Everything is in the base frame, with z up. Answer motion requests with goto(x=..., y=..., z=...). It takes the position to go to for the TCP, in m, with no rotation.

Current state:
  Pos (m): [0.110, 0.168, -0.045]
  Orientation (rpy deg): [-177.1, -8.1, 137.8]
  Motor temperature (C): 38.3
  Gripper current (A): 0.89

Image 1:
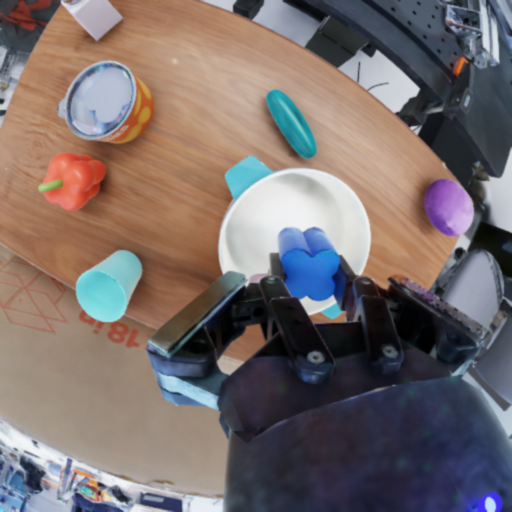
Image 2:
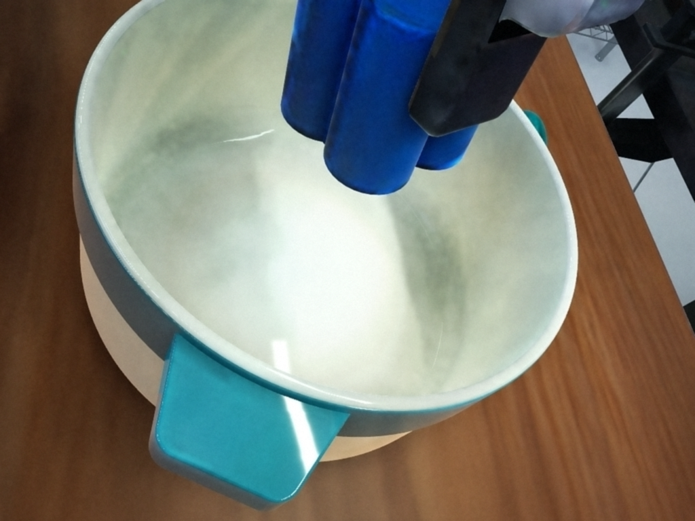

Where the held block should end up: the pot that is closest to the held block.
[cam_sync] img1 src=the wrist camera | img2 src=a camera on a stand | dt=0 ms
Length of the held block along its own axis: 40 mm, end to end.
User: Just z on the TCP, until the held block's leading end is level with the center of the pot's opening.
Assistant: goto(x=0.110, y=0.168, z=-0.051)
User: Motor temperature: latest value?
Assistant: 38.3 C
